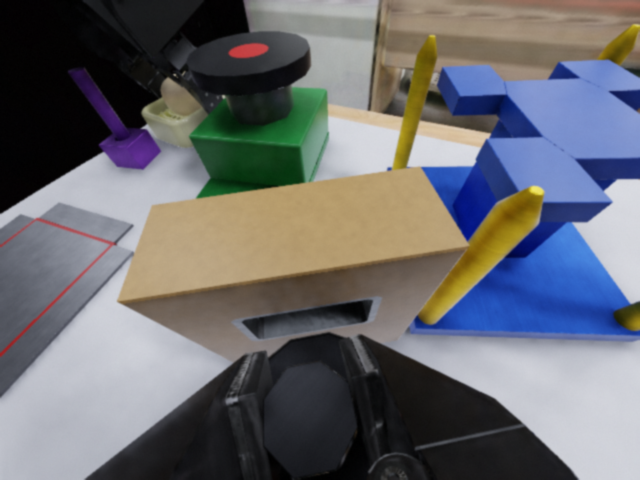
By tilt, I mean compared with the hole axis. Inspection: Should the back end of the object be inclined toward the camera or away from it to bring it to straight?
The back end should be inclined 6° away from the camera.
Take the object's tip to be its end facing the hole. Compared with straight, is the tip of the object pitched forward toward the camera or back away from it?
The tip is pitched back away from the camera.
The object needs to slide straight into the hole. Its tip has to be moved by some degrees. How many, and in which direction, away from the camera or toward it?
6 degrees, toward the camera.
